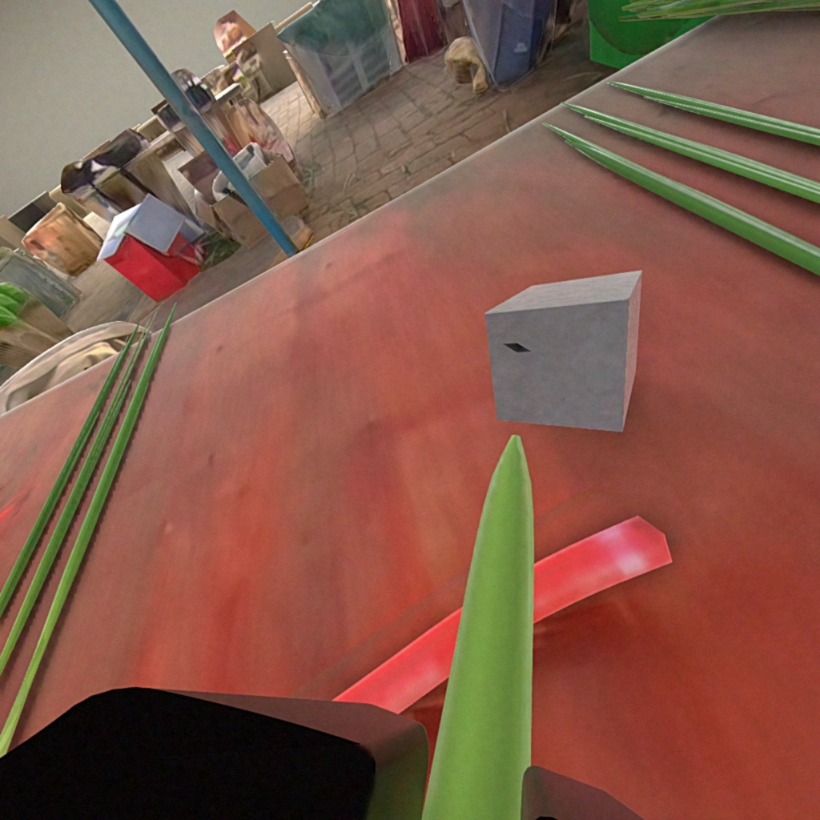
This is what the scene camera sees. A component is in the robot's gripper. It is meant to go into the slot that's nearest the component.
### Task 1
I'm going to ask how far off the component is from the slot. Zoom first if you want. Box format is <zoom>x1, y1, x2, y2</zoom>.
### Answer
<zoom>320, 300, 630, 610</zoom>
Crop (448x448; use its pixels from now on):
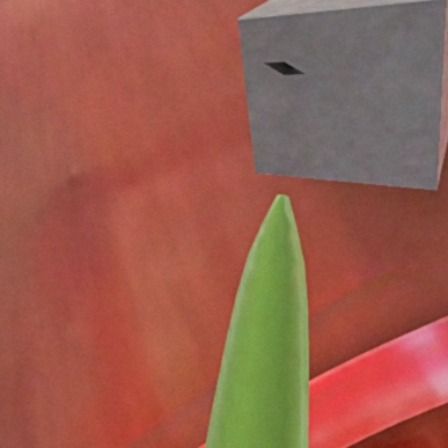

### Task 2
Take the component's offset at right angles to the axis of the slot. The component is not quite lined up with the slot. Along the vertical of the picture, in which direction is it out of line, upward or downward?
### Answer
Downward

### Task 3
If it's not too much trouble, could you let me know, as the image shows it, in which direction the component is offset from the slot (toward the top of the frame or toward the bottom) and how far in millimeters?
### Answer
Toward the bottom of the frame, 6.1 mm

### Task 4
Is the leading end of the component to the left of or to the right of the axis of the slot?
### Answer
Right

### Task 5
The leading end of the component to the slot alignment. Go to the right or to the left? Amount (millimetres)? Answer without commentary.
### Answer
9.5 mm left

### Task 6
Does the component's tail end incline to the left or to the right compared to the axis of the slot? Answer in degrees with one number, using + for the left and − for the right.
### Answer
-15.2

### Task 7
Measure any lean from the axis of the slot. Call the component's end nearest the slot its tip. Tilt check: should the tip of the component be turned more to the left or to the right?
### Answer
right
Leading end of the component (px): (282, 194)
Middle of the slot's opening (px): (284, 68)
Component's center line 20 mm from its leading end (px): (270, 312)
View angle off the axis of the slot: 24.9 degrees
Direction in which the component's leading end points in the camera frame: [0.32, -0.47, 0.83]
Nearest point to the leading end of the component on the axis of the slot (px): (216, 130)
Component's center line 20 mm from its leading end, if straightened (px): (212, 298)
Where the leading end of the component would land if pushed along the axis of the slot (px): (336, 116)
